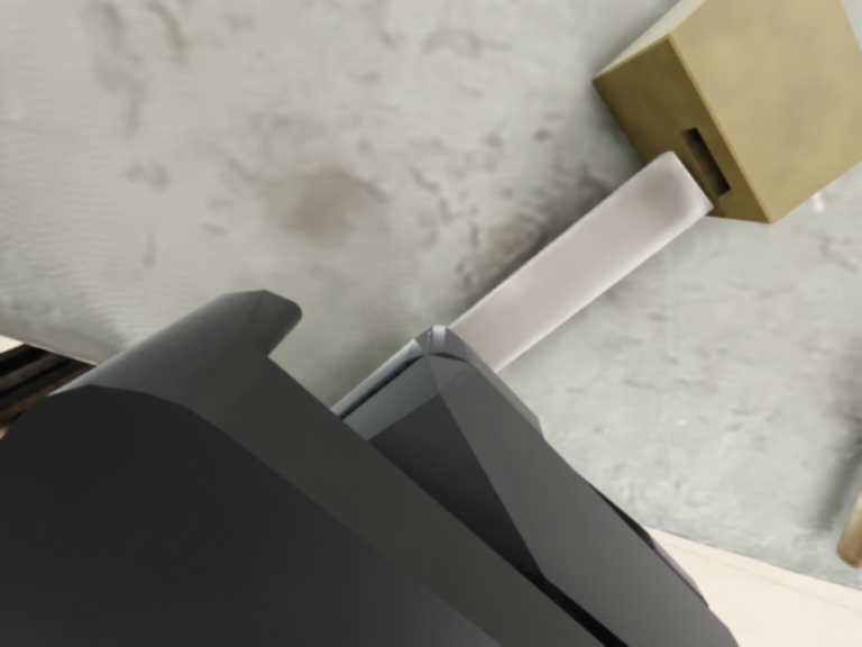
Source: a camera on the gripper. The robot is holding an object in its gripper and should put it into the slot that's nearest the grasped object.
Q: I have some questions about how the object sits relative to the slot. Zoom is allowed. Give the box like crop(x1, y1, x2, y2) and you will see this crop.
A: crop(480, 50, 850, 420)
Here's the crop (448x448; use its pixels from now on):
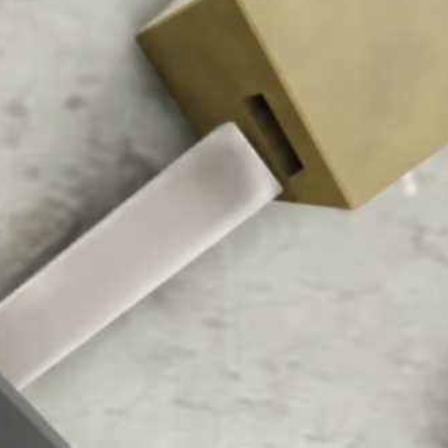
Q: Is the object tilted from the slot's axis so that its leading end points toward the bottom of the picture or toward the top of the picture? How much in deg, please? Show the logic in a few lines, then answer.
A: Leading end at (254, 155)
50 mm back along its center line: (66, 302)
If it were straight, that would be at (65, 302)
The difference has a component of 0.8 px toward the bottom of the picture
At about 4.19 px/mm, that's 0.8 / 4.19 = 0.2 mm
Its tail end leans asin(0.2 / 50) = 0° that way
Answer: 0°
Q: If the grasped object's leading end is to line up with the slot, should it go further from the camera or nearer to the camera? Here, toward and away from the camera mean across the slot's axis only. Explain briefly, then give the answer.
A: Leading end at (254, 155), slot at (276, 139)
Gap along the axis ≈ 1.3 mm
Pushed straight in, it lands at (259, 151)
Its miss has a component of 20.7 px further from the camera
Scale that way ≈ 2.6 px/mm
Offset = 20.7 / 2.6 = 8.0 mm
Answer: Nearer
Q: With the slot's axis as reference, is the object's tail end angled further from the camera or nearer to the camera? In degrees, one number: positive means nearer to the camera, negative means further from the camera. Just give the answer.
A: -4
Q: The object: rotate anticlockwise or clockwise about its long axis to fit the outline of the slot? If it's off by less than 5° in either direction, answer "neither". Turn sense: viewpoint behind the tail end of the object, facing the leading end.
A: Clockwise
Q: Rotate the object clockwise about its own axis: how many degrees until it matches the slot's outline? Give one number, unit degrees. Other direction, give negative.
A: +8
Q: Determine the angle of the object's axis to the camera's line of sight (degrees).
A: 70
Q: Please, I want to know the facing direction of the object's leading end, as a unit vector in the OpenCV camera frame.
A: [0.73, -0.62, -0.28]
